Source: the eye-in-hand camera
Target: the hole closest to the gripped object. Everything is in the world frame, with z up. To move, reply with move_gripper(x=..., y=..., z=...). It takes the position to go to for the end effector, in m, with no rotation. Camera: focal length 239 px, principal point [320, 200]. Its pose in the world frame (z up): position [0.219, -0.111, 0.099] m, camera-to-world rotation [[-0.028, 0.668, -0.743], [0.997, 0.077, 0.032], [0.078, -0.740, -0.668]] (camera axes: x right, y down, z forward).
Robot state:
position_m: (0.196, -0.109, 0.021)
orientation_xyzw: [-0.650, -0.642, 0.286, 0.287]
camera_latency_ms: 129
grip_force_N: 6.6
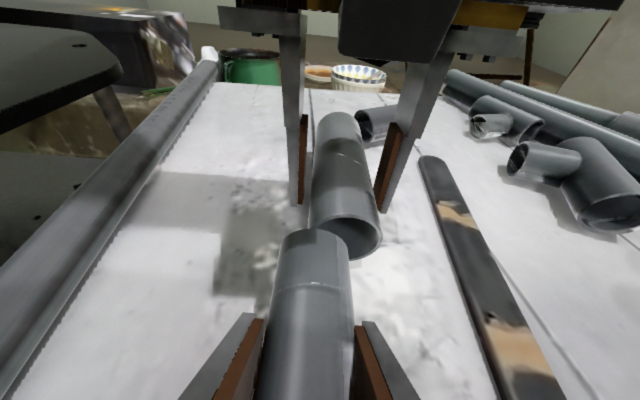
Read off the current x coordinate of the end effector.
0.196 m
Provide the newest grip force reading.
6.6 N
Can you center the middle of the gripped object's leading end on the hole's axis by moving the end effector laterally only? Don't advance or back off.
move_gripper(x=0.196, y=-0.096, z=0.018)
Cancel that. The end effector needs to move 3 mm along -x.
move_gripper(x=0.193, y=-0.109, z=0.021)
